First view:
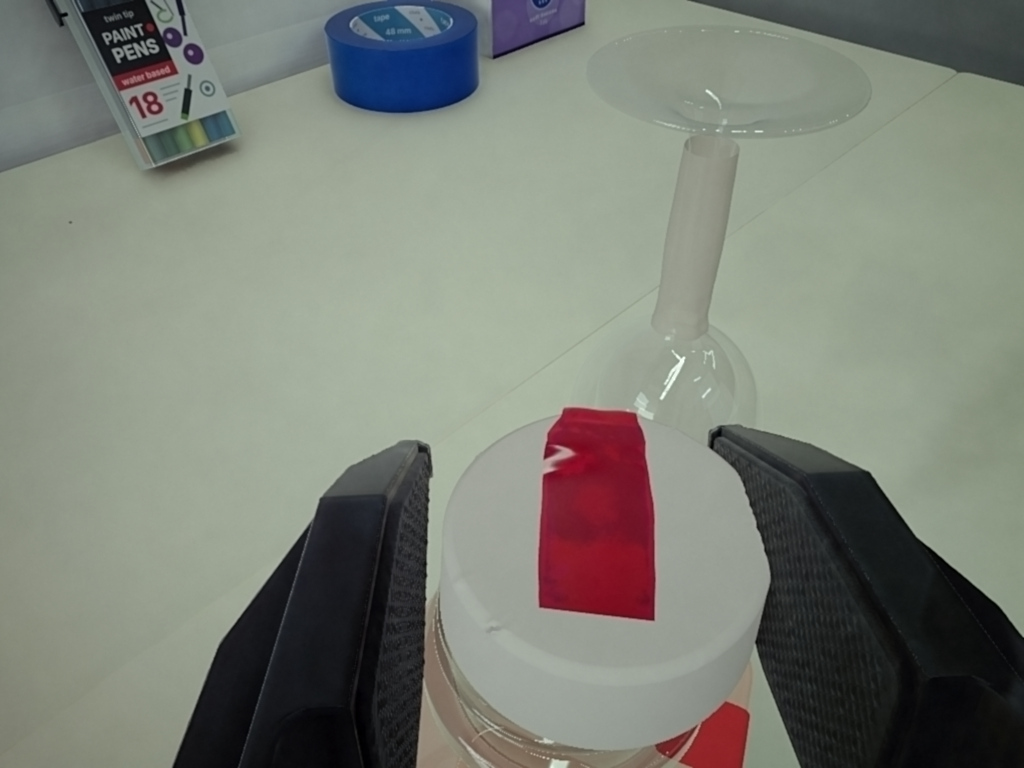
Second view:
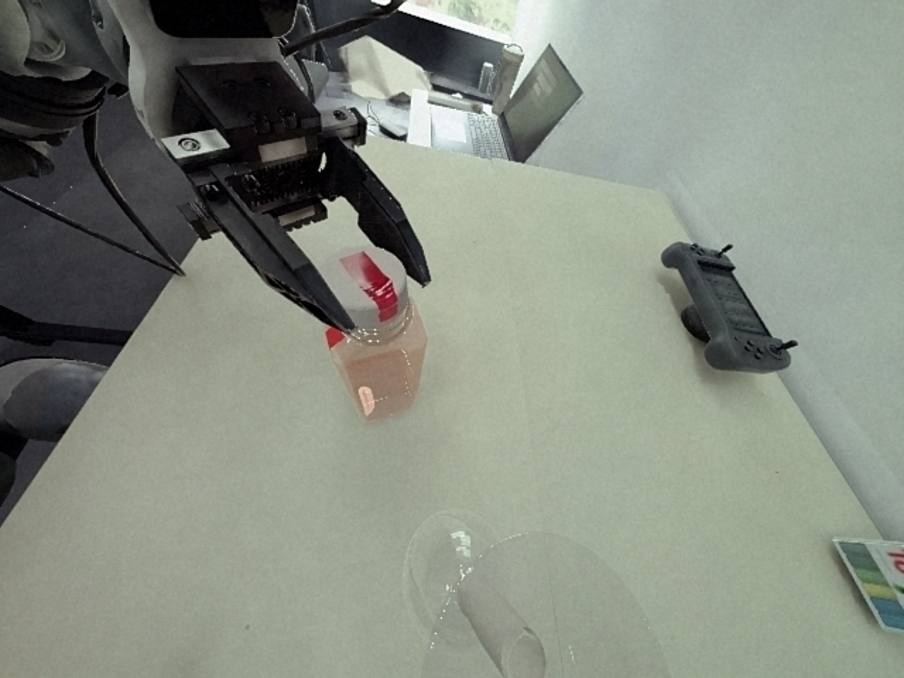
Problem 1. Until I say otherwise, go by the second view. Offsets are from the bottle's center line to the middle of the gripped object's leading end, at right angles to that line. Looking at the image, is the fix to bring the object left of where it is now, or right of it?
The fix is to bring it right.
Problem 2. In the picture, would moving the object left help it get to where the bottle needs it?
No
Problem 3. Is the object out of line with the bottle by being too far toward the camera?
Yes
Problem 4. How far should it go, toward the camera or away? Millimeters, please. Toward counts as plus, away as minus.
-1.0 mm
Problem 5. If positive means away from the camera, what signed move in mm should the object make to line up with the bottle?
+1.0 mm
